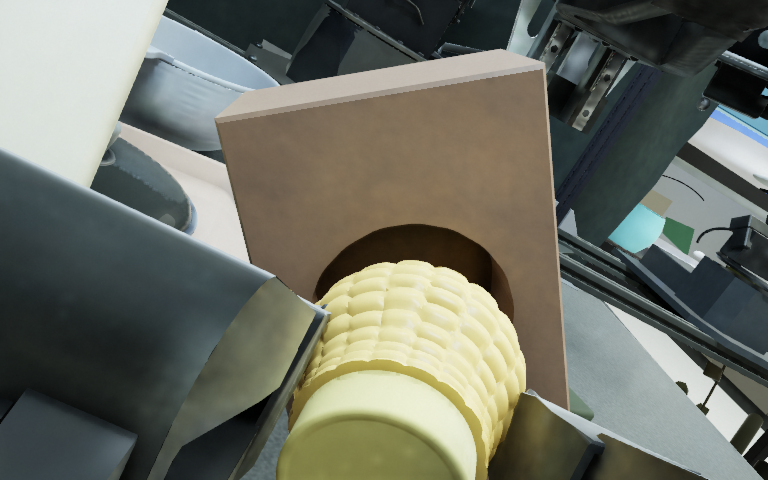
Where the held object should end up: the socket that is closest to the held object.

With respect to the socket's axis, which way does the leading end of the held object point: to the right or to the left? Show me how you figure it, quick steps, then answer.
Leading end at [412, 357]
30 mm back along its center line: [379, 465]
If it were straight, that would be at [431, 468]
The difference has a component of 50.4 px to the left
At about 7.3 px/mm, that's 50.4 / 7.3 = 6.9 mm
Its tail end leans asin(6.9 / 30) = 13° that way, so its leading end points to the right
Answer: Right
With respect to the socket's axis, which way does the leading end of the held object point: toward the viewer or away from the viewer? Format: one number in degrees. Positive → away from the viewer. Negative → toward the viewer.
3
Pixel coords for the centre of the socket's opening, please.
[412, 321]
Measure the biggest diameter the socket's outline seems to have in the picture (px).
206
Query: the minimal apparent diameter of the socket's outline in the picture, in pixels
184
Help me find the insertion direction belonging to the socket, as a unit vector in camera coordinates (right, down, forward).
[-0.05, -0.34, 0.94]
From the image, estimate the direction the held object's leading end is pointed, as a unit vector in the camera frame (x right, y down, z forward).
[0.19, -0.33, 0.93]
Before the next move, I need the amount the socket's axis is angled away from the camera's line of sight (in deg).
27
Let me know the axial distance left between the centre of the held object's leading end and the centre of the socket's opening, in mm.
13.7
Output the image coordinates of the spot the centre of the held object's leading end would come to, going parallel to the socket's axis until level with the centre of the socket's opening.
[406, 322]
